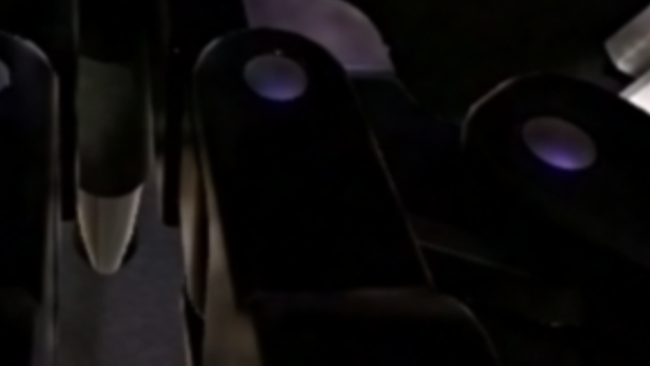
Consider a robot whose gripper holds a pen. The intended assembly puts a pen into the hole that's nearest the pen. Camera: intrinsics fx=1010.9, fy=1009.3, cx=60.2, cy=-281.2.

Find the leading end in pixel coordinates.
(106, 262)

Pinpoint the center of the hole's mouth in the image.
(105, 236)

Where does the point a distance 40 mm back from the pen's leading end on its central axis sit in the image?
(109, 18)

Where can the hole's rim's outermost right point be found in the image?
(139, 237)

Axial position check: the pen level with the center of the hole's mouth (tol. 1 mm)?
no

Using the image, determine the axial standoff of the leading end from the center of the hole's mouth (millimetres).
7 mm

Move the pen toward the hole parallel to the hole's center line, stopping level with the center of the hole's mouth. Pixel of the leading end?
(105, 293)

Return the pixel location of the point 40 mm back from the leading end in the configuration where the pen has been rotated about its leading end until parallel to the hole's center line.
(110, 51)

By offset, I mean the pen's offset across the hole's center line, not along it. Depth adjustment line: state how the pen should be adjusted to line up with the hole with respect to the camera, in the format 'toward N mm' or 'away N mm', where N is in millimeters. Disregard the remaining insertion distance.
away 8 mm

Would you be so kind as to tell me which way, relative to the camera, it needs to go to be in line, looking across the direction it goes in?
Away from the camera

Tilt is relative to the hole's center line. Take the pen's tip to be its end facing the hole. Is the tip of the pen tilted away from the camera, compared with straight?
No

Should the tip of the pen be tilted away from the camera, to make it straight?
Yes

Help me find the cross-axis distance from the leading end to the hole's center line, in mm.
8 mm
